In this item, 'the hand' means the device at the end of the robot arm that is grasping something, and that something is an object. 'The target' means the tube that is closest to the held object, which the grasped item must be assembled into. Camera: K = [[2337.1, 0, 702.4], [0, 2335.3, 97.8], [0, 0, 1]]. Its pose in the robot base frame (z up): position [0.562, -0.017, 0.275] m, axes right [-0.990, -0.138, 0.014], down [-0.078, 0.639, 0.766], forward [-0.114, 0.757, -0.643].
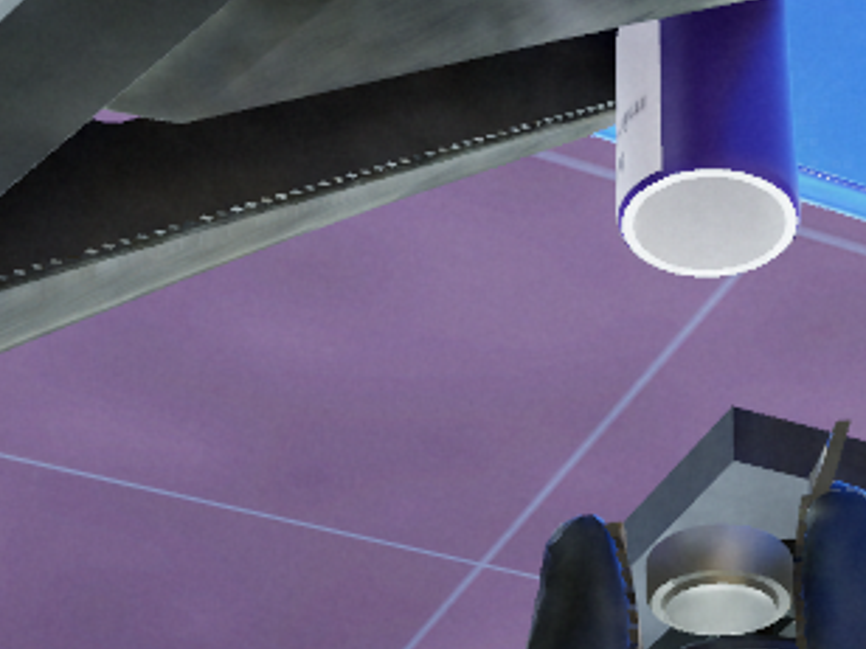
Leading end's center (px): (719, 557)
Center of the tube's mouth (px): (709, 223)
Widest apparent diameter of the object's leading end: 147 px
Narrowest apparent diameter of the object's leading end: 71 px
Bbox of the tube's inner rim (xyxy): [633, 175, 785, 268]
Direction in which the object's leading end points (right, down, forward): [-0.02, -0.77, 0.64]
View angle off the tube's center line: 53°
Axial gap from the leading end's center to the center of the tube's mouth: 29.9 mm
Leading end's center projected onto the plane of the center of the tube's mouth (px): (711, 164)

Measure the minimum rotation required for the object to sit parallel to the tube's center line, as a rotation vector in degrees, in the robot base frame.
[1, 0, 0]

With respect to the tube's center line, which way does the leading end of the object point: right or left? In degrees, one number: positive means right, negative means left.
0

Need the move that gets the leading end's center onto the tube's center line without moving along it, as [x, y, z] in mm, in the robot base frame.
[-0.8, 6.6, 0.0]

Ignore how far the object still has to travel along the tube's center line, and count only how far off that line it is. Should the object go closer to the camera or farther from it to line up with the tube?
Farther

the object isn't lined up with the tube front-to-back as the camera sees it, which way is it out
forward, toward the camera

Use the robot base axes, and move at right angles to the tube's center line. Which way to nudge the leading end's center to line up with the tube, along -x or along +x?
-x

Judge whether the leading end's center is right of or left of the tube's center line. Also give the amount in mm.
0.2 mm right

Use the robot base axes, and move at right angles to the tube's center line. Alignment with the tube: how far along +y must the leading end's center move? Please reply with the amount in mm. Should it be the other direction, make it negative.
+6.6
